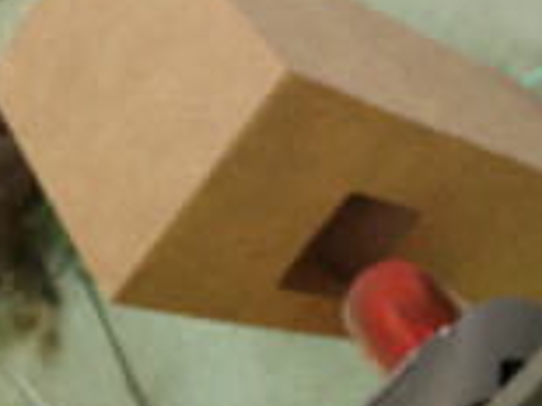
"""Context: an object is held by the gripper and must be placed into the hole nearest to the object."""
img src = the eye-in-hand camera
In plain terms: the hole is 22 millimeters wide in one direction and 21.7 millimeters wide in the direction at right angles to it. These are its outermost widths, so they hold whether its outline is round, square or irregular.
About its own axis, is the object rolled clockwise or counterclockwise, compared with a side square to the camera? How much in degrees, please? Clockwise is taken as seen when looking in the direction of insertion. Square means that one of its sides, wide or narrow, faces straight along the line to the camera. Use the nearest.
counterclockwise, 10°
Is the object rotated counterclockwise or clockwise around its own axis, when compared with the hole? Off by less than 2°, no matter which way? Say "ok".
clockwise
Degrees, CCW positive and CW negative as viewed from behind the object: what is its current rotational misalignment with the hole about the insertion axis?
-12°
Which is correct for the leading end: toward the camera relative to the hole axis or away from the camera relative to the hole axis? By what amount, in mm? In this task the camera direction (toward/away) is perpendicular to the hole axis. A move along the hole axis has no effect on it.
away, 6.5 mm
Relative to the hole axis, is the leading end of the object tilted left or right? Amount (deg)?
left, 1°
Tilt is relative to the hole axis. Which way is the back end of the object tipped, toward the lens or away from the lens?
Away from the lens
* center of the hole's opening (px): (350, 249)
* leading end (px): (375, 281)
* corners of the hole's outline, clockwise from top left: (350, 190), (424, 211), (350, 301), (272, 287)
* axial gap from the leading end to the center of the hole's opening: 4.4 mm
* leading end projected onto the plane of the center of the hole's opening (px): (361, 264)
